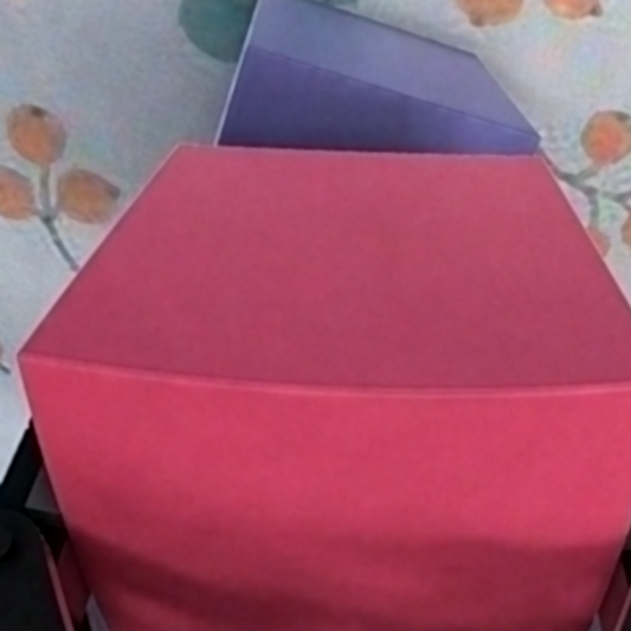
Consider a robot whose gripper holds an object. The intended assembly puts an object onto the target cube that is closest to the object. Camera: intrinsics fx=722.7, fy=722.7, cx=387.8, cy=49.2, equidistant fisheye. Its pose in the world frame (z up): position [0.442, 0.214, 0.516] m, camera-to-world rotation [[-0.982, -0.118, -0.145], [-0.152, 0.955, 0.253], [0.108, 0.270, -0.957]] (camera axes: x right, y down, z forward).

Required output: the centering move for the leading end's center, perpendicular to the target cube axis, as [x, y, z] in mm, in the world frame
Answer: [-0.1, -3.9, 0.0]
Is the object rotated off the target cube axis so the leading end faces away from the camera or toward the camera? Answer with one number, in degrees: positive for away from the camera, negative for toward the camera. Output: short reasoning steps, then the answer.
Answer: If it were straight, the object would be seen about 37° from end-on
It's seen about 33° from end-on
Its back end leans 37 - 33 = 4° toward the camera, so its leading end points away from the camera
So: 4
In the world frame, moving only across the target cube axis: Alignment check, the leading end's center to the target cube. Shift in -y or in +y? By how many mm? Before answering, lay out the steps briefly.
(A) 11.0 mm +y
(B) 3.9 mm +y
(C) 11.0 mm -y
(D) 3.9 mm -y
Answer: Move right ≈ 1.0 mm, along [-0.97, -0.23, 0.00]
Move away from the camera ≈ -3.8 mm, along [-0.23, 0.97, 0.00]
y: 1.0 × -0.23 + -3.8 × 0.97 = -3.9 mm
So: D
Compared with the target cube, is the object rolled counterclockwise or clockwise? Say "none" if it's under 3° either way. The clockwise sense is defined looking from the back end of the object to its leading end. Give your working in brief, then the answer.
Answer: Across its leading end, its midline runs from (188, 300) to (524, 311)
Matched to the target cube, that would run from (192, 256) to (511, 353)
So it's rolled about 18° counterclockwise
So: counterclockwise
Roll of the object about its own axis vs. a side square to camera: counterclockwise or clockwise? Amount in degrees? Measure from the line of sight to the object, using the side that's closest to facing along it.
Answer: counterclockwise, 2°
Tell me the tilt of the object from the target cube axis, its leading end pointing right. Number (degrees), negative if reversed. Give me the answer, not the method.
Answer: 5
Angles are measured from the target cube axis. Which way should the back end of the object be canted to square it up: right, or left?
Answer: It should be canted right.
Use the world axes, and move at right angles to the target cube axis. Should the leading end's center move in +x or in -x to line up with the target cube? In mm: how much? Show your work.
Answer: Move right ≈ 1.0 mm, along [-0.97, -0.23, 0.00]
Move away from the camera ≈ -3.8 mm, along [-0.23, 0.97, 0.00]
x: 1.0 × -0.97 + -3.8 × -0.23 = -0.1 mm
So: -x, 0.1 mm
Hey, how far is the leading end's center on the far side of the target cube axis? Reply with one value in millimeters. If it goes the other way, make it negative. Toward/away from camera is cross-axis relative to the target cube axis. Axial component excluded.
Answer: 3.8
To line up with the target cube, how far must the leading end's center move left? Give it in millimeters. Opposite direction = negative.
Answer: -1.0
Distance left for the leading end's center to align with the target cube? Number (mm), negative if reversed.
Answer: -1.0
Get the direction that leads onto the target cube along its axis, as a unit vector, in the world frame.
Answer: [0.00, 0.00, -1.00]
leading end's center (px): (355, 310)
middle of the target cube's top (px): (350, 228)
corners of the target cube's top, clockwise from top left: (246, 43), (545, 136), (433, 368), (169, 305)
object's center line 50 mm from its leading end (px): (345, 486)
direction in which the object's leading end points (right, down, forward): [-0.01, -0.21, 0.98]
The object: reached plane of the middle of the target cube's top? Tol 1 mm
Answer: no
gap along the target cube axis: 27.5 mm
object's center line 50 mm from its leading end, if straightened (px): (380, 499)
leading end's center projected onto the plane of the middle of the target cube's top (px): (347, 242)
